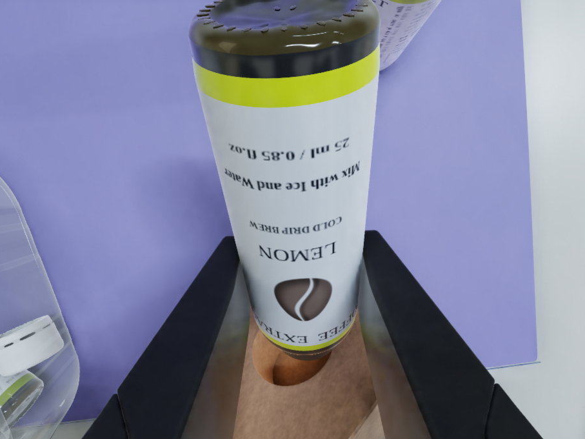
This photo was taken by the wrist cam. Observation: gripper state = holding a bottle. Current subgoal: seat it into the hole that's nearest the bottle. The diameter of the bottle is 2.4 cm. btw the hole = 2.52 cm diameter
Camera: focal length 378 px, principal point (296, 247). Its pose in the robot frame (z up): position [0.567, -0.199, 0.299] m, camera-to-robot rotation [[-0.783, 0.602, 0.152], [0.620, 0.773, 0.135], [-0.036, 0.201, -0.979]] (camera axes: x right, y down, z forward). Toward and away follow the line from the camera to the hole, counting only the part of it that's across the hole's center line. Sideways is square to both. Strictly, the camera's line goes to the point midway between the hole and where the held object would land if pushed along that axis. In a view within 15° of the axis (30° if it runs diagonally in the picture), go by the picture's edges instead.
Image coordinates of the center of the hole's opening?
(291, 343)
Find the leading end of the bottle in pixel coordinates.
(307, 331)
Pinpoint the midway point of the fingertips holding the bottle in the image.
(305, 240)
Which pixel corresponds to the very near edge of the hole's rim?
(313, 376)
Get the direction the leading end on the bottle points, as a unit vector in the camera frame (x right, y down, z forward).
[0.06, 0.70, 0.71]
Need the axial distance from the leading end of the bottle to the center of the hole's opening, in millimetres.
13
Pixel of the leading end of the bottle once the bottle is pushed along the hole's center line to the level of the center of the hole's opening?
(322, 355)
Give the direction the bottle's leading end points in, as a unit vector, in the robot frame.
[0.48, 0.68, -0.55]
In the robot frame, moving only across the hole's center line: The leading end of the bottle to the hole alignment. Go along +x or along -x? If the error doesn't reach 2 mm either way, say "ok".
+x
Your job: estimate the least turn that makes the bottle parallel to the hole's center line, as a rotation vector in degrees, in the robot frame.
[4, 8, 13]
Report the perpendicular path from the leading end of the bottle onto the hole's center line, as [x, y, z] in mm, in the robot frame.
[6.2, -5.9, -5.8]
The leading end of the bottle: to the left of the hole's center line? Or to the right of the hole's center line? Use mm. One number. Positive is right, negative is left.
5
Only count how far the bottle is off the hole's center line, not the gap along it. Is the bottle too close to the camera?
Yes.
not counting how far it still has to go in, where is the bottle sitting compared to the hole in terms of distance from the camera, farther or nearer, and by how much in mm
nearer, 9 mm
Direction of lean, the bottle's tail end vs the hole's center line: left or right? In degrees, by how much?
14° right
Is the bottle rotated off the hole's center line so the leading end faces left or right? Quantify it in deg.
14° left
